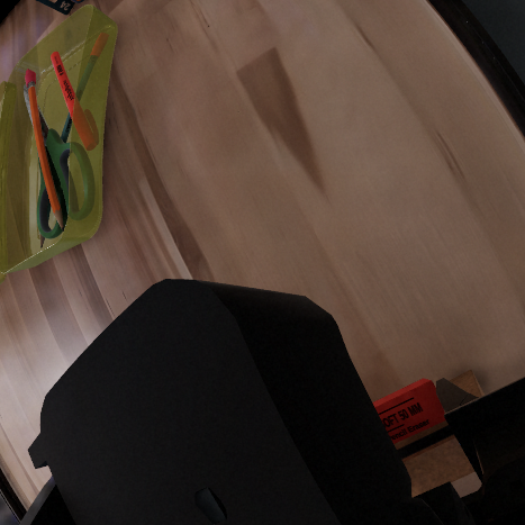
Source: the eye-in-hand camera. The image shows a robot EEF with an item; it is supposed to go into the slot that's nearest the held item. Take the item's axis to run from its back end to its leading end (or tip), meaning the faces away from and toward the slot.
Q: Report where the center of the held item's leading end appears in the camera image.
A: [407, 434]
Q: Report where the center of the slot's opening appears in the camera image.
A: [415, 446]
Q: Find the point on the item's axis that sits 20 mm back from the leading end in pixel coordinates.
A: [386, 399]
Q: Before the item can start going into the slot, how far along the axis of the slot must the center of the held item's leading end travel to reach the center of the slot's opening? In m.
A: 0.0074 m
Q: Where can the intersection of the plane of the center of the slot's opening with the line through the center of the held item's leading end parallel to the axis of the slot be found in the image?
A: [415, 446]
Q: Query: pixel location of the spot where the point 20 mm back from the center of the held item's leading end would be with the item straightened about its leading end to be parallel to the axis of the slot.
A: [385, 398]
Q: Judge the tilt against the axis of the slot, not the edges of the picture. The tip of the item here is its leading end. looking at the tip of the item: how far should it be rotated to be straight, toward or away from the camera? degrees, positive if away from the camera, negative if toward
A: -5°
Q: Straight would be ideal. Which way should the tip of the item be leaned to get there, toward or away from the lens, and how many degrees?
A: Toward the lens, 5°
